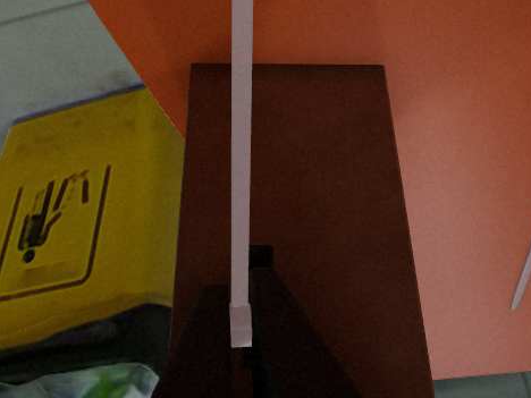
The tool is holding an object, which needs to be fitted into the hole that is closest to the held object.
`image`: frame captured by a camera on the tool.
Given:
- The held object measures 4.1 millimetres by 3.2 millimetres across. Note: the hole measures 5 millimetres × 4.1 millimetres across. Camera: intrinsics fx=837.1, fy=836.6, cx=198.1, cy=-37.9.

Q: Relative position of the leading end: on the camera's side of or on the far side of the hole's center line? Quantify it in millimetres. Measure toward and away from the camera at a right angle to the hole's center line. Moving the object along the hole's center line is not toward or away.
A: Camera's side, 3.0 mm
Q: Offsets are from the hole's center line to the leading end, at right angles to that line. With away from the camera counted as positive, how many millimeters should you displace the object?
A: 3.0 mm
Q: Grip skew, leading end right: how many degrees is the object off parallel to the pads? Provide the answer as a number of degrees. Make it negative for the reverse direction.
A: -1
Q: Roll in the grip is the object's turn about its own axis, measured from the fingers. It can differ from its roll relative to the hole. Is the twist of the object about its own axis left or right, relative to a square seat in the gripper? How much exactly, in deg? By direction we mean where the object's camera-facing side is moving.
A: Right, 2°
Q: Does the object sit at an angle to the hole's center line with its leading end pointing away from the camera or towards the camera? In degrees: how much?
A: Towards, 12°
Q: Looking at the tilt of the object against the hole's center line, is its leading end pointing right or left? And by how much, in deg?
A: Left, 1°
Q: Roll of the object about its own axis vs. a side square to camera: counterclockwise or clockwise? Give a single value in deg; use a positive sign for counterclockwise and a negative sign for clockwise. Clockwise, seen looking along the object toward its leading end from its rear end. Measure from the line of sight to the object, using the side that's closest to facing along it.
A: 5
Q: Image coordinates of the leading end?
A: [239, 339]
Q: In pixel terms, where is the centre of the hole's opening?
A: [256, 354]
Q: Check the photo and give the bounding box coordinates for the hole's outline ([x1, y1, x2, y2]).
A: [238, 339, 275, 370]
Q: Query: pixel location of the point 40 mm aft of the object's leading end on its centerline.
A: [242, 91]
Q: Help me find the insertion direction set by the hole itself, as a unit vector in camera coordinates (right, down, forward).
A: [0.04, 0.75, 0.66]
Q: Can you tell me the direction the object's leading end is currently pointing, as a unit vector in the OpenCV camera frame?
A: [0.02, 0.87, 0.49]
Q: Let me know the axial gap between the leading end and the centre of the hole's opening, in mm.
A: 11.3 mm
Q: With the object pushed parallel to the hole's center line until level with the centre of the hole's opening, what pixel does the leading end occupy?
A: [240, 376]
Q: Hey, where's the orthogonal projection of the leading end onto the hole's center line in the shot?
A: [257, 316]
